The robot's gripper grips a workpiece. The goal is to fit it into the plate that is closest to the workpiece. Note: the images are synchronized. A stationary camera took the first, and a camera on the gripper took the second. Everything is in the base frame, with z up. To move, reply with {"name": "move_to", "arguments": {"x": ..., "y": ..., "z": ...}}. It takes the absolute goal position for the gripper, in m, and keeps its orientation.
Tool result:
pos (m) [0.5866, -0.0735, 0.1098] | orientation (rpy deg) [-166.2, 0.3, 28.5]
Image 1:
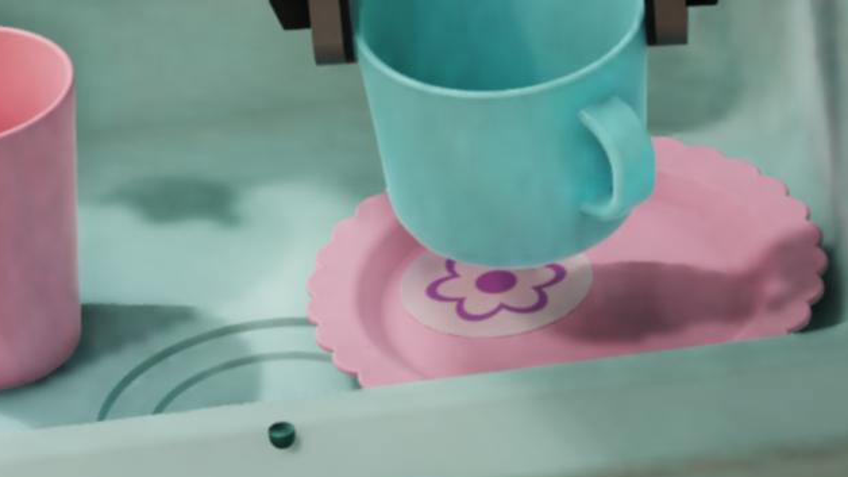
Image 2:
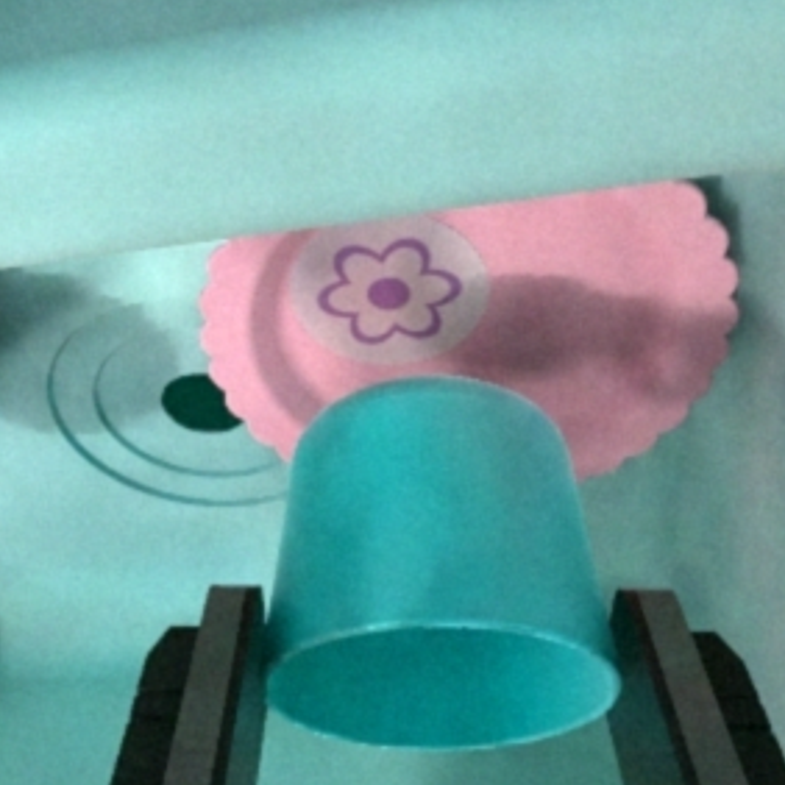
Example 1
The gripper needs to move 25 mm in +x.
{"name": "move_to", "arguments": {"x": 0.6116, "y": -0.0735, "z": 0.1098}}
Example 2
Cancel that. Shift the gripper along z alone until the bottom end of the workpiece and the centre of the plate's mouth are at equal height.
{"name": "move_to", "arguments": {"x": 0.5866, "y": -0.0735, "z": 0.0920}}
